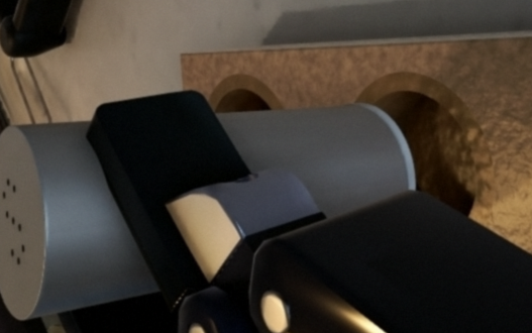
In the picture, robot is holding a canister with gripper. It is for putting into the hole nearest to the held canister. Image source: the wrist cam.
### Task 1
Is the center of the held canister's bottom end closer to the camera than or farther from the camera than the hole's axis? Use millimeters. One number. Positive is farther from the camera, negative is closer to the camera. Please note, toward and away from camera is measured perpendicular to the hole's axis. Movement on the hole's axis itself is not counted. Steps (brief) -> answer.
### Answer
Leading end at [364, 174], hole at [411, 166]
Gap along the axis ≈ 22.0 mm
Pushed straight in, it lands at [423, 157]
Its miss has a component of 14.0 px closer to the camera
Scale that way ≈ 3.03 px/mm
Offset = 14.0 / 3.03 = 4.6 mm
Answer: -4.6
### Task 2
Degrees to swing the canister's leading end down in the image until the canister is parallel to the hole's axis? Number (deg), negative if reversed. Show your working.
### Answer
Leading end at [364, 174]
50 mm back along its center line: [171, 201]
If it were straight, that would be at [184, 226]
The difference has a component of 27.8 px up in the image
At about 5.38 px/mm, that's 27.8 / 5.38 = 5.2 mm
Its back end leans asin(5.2 / 50) = 6° that way, so its leading end points down in the image
Answer: -6
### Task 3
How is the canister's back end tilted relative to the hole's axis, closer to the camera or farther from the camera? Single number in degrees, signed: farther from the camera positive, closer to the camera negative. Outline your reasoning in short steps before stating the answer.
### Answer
If it were straight, the canister would be seen about 44° from end-on
It's seen about 48° from end-on
Its back end leans 48 - 44 = 4° farther from the camera, so its leading end points closer to the camera
Answer: 4
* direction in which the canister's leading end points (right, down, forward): [0.80, 0.01, 0.60]
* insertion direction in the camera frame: [0.74, -0.07, 0.66]
